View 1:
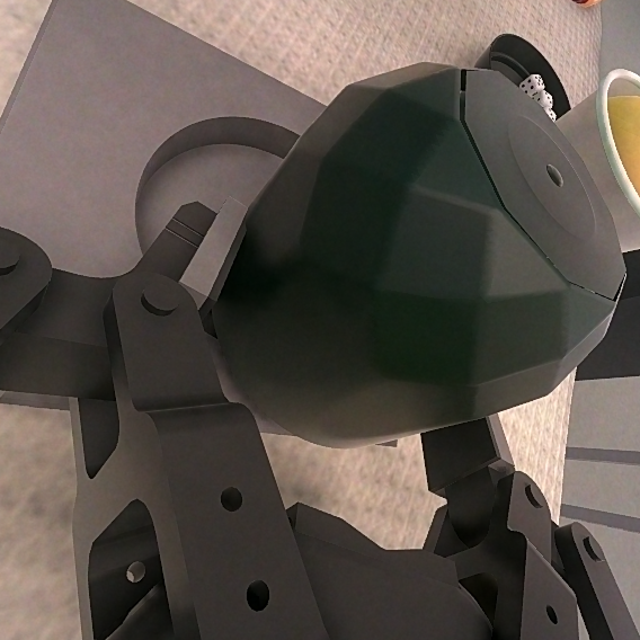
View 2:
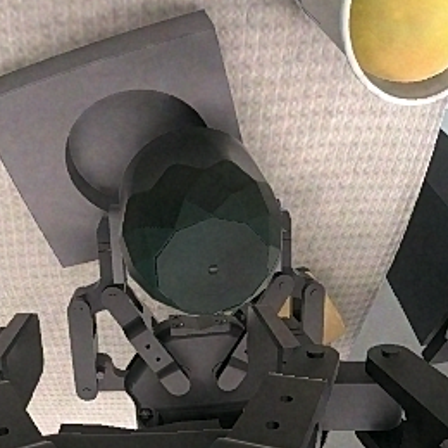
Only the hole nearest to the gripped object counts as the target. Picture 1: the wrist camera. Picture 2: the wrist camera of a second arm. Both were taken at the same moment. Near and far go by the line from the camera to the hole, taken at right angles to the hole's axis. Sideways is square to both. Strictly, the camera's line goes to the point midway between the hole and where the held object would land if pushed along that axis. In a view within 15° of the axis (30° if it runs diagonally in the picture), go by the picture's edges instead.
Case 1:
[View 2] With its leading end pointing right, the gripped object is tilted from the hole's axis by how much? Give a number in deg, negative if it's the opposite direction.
-1
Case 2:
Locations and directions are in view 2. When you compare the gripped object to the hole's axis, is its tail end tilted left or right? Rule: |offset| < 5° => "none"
none
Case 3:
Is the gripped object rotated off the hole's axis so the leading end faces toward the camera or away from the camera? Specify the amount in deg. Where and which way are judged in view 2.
Away, 11°
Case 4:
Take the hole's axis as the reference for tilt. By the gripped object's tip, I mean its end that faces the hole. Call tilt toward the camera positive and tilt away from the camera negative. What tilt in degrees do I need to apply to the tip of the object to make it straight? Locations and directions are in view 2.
+11°
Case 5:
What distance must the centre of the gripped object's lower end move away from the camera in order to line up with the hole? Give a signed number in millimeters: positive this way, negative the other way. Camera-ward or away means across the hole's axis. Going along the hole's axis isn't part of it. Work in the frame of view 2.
-20
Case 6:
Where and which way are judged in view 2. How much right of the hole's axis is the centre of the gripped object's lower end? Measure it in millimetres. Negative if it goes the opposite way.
25
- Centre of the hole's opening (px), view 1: (273, 230)
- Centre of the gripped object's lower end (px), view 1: (337, 314)
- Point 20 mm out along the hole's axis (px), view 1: (299, 201)
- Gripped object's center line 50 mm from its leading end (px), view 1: (475, 224)
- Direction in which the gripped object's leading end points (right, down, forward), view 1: [-0.55, 0.36, 0.75]
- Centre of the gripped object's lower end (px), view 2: (192, 197)
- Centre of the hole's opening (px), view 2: (139, 159)
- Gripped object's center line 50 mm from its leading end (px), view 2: (206, 247)
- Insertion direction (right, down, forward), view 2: [-0.05, -0.56, 0.83]
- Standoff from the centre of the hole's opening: 10 mm
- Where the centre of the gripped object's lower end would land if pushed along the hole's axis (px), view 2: (190, 186)
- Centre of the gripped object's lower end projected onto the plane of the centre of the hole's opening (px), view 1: (322, 320)
